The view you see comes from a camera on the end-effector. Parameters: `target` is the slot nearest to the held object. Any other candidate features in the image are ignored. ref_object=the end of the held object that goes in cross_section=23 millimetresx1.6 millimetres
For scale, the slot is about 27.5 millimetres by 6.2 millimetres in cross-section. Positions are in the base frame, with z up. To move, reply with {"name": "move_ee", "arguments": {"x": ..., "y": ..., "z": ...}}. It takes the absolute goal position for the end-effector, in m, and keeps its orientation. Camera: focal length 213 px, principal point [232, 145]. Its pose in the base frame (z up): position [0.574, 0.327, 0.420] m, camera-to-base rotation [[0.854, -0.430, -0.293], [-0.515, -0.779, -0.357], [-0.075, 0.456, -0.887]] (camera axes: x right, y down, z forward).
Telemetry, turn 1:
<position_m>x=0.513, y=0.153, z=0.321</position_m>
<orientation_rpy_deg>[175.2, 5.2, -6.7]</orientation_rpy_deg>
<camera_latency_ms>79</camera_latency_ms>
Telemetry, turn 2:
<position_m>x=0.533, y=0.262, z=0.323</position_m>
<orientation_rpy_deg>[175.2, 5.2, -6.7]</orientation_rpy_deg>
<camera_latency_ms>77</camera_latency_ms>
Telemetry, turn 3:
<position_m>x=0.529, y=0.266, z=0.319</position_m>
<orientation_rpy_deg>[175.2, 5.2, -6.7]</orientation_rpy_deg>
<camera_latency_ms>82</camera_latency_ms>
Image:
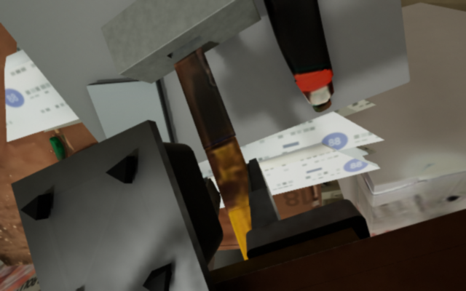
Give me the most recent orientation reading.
[175.2, 5.2, -6.7]
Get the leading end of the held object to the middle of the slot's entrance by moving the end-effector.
{"name": "move_ee", "arguments": {"x": 0.529, "y": 0.272, "z": 0.314}}
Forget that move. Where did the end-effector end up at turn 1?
x=0.513, y=0.153, z=0.321
